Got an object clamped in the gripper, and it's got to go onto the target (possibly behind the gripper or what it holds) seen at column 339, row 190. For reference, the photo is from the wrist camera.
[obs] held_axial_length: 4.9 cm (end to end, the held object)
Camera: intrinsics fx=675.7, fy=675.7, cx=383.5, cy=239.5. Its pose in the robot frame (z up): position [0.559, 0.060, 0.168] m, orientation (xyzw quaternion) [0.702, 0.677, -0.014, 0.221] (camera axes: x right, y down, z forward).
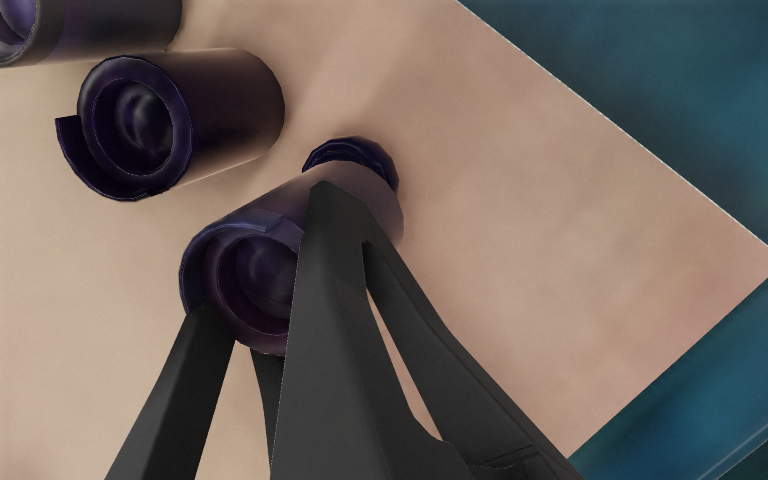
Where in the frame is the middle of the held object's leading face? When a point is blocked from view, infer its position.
[346, 219]
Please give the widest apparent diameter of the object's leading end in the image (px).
123
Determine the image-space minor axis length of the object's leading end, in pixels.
108
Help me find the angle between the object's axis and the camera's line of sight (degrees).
28
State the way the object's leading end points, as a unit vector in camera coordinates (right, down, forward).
[0.31, -0.32, 0.89]
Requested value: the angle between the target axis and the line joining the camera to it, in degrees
26
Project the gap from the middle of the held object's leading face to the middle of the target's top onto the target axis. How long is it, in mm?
3.5 mm
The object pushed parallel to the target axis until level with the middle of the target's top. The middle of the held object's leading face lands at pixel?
[351, 216]
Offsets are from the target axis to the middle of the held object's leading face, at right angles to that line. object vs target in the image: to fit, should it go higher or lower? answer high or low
high
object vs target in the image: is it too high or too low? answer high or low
low
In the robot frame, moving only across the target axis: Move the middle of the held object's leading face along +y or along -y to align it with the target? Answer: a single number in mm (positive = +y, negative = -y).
-2.5
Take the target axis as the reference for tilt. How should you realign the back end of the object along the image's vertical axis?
Tilt it up
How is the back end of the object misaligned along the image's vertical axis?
Tilted down
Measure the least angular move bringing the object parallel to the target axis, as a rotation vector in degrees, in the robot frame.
[0, -2, 0]
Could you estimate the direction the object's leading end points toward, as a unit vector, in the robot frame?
[-0.03, 0.00, -1.00]
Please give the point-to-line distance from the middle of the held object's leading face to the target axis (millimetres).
7.1
